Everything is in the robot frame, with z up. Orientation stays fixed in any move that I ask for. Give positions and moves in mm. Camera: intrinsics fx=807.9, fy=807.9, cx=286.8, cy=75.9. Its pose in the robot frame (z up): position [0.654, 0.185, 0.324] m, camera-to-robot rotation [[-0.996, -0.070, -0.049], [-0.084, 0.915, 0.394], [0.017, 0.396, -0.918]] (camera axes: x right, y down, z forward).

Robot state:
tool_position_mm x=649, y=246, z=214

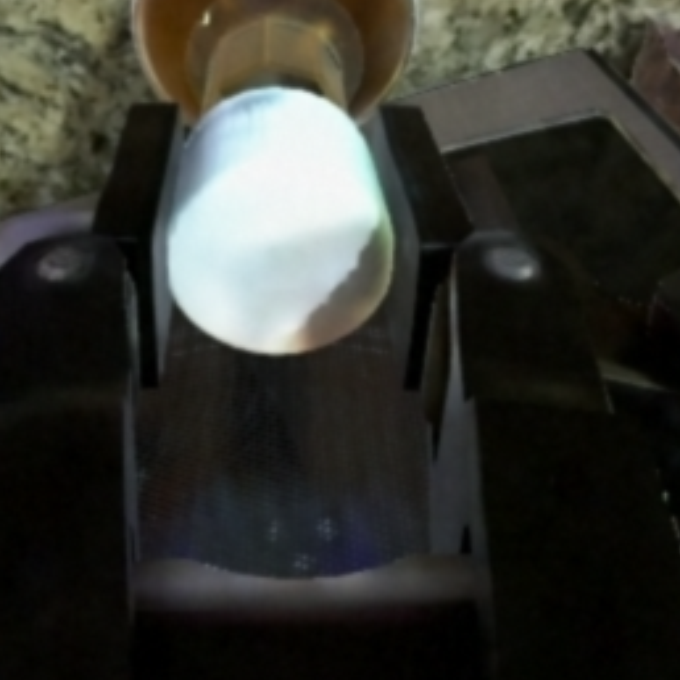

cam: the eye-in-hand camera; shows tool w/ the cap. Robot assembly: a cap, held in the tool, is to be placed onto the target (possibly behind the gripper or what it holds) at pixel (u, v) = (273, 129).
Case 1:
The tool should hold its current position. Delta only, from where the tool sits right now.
x=0, y=0, z=0

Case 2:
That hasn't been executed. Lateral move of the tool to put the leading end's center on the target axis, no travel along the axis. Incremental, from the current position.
x=1, y=-3, z=0
